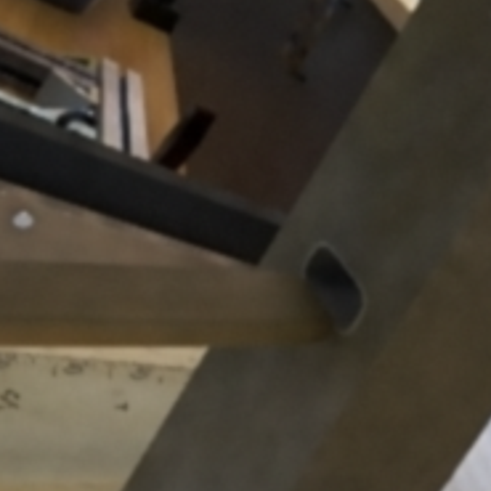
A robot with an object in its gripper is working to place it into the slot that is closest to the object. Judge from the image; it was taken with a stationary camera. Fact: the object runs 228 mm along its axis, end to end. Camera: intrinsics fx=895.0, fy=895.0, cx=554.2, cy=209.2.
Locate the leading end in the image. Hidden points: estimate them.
(319, 308)

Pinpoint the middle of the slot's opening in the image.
(332, 286)

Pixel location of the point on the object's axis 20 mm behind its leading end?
(195, 305)

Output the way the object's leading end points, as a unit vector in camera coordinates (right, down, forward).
[0.68, 0.10, 0.73]

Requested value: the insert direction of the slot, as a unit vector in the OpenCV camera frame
[0.61, 0.25, 0.75]

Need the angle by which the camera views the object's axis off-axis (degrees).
57

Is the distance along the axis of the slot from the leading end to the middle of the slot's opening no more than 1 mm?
Yes

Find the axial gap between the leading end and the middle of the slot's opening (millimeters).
0

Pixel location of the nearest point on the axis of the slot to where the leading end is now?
(331, 286)

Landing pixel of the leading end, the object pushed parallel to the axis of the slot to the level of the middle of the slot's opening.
(320, 308)

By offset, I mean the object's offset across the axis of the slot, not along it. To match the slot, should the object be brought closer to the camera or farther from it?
Closer

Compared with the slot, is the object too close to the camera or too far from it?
Too far

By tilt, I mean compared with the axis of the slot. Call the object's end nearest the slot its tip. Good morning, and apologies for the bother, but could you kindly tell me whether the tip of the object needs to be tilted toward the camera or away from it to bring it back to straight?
Away

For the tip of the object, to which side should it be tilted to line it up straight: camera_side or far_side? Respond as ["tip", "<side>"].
["tip", "far_side"]

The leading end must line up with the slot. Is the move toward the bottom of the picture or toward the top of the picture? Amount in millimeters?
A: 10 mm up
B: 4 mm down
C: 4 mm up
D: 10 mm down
C

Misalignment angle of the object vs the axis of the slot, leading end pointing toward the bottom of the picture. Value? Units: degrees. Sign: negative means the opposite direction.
-9

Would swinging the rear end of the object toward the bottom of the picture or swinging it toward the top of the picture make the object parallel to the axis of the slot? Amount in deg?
9° up
